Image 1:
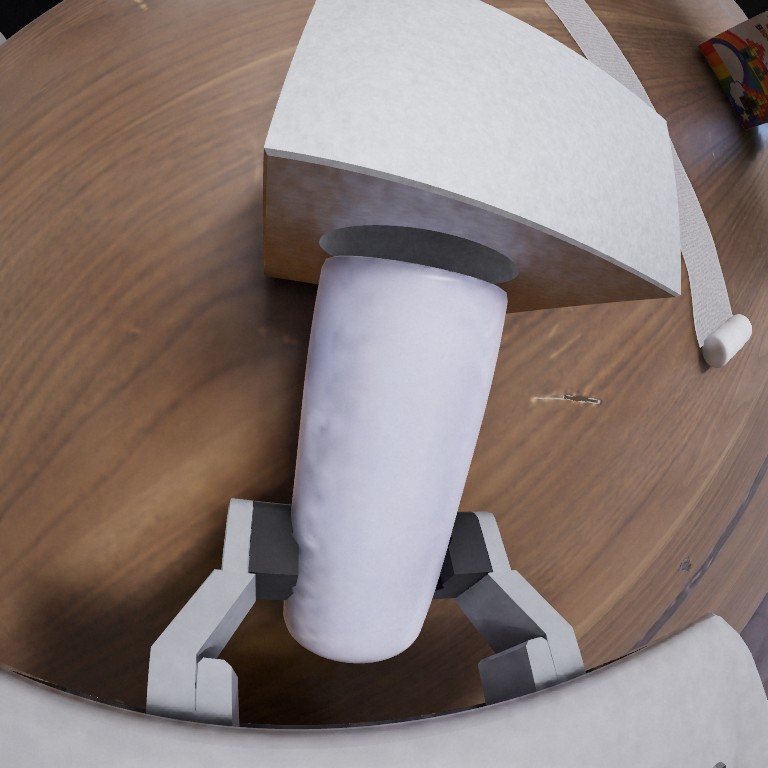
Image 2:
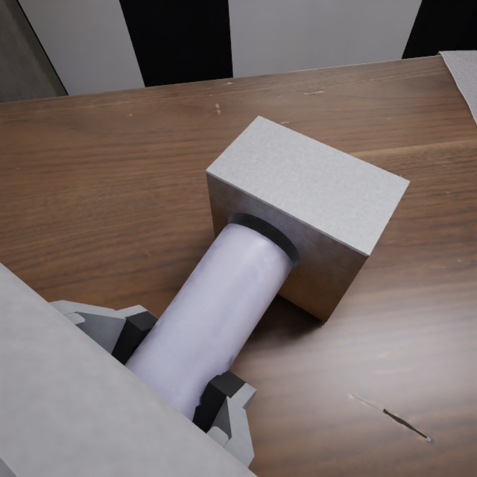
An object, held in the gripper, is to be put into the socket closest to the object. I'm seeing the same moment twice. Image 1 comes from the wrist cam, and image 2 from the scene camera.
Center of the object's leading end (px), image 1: (418, 273)
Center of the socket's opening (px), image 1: (420, 259)
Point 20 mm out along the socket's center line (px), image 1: (405, 366)
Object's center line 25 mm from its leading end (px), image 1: (394, 404)
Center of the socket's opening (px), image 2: (262, 241)
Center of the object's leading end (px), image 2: (259, 245)
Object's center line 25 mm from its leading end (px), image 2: (227, 292)
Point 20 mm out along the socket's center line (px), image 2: (237, 274)
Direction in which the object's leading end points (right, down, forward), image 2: [0.55, -0.78, 0.30]
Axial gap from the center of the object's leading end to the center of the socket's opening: 3 mm
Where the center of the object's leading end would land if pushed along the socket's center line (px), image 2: (262, 241)
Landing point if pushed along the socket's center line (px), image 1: (420, 259)

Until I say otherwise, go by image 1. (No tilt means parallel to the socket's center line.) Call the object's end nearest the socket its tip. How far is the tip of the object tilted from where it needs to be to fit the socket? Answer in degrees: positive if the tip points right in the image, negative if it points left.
+2°

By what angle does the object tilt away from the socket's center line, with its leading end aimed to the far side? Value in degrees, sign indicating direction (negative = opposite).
-8

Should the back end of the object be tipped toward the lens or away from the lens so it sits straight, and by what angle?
Toward the lens, 8°
